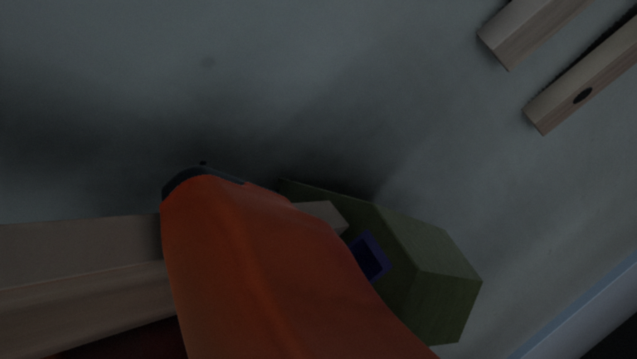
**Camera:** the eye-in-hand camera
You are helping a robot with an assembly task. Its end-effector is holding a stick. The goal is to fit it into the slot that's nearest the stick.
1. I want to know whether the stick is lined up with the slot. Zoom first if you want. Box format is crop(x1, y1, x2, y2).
crop(170, 60, 440, 330)
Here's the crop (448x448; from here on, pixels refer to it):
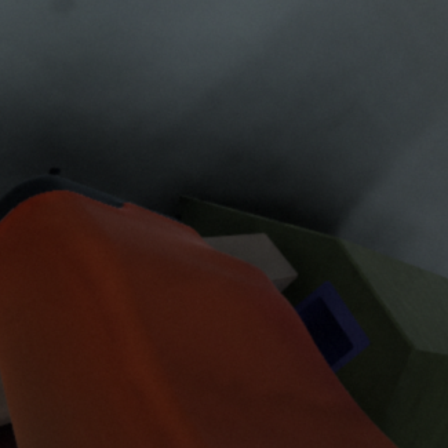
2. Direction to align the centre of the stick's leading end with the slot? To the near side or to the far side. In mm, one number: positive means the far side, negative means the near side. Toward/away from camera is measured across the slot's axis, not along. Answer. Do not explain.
-6
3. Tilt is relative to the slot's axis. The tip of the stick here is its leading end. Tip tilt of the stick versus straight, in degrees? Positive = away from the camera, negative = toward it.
+7°
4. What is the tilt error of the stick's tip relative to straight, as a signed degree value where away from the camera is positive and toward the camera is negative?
+7°
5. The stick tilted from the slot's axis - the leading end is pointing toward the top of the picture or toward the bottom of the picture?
Up
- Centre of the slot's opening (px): (284, 364)
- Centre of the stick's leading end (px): (236, 296)
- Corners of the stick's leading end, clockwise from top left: (175, 317), (265, 231), (300, 275), (207, 360)
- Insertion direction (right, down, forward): [0.49, 0.19, 0.85]
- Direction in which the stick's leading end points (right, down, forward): [0.40, 0.00, 0.91]
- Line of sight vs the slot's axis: 27°
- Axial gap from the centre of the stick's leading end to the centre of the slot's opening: 4 mm
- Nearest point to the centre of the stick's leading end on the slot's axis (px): (269, 363)
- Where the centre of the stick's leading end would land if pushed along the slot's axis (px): (251, 299)
